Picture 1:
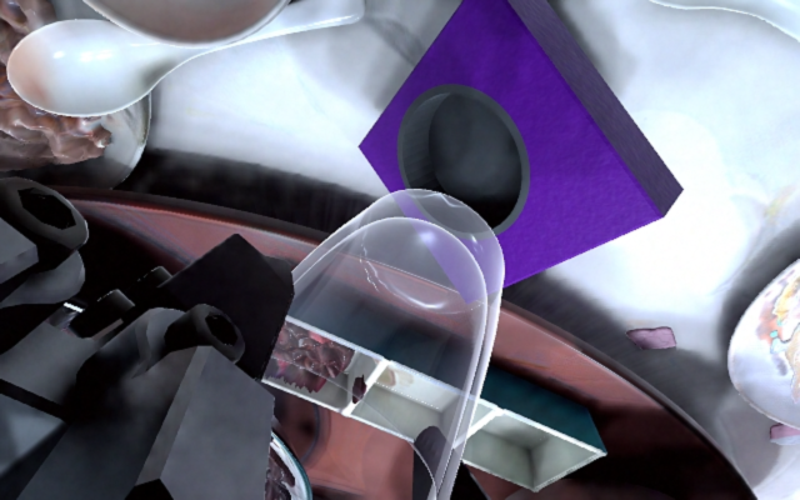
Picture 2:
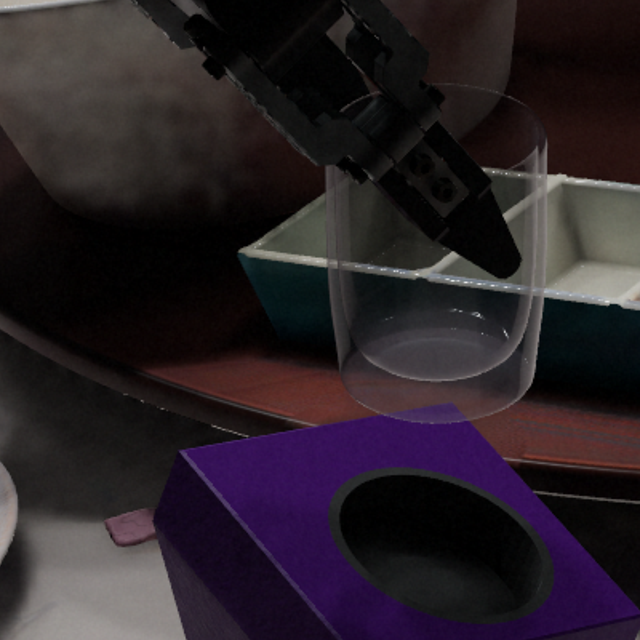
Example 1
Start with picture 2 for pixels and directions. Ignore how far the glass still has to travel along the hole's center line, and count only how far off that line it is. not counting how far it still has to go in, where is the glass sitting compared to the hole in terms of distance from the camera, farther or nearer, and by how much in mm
farther, 13.3 mm

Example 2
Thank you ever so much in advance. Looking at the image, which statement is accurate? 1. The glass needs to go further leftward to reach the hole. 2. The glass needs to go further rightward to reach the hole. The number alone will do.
2

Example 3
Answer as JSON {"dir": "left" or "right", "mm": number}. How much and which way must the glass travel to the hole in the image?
{"dir": "right", "mm": 17.3}

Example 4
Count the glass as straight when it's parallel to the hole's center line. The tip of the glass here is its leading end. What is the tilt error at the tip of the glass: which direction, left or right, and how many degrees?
Right, 19.2°
